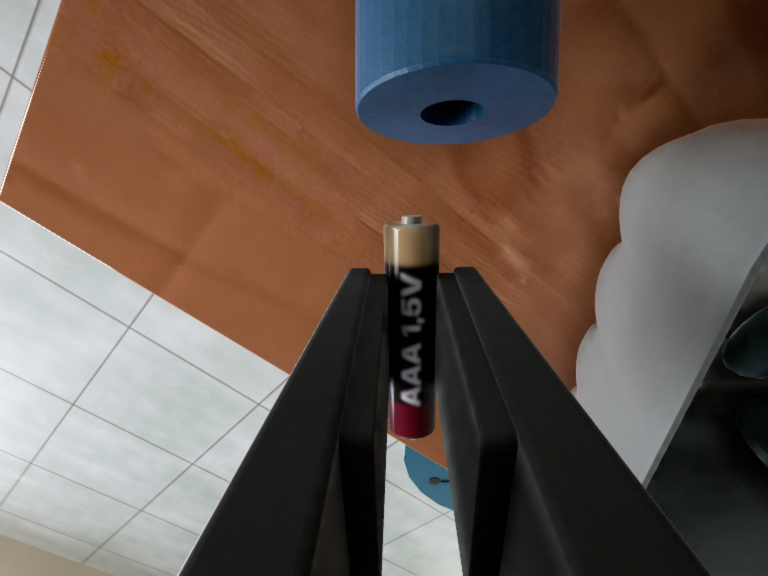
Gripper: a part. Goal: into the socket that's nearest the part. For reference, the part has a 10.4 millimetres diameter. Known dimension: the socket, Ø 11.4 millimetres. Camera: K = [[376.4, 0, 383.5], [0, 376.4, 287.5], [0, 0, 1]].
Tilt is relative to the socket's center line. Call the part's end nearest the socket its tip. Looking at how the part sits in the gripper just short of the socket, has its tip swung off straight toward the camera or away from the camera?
Its tip has swung 13.1° toward the camera.
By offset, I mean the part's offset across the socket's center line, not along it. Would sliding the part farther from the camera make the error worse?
No
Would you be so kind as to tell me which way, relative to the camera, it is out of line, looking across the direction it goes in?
Toward the camera
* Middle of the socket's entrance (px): (452, 114)
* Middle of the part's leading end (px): (411, 215)
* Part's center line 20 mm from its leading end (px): (411, 318)
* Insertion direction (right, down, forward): [0.01, -1.00, -0.06]
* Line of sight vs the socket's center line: 68.9°
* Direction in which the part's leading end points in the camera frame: [-0.02, -0.96, -0.28]
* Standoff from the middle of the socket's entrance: 0.0182 m
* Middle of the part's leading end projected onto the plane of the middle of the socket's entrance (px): (412, 113)
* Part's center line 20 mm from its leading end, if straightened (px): (410, 324)
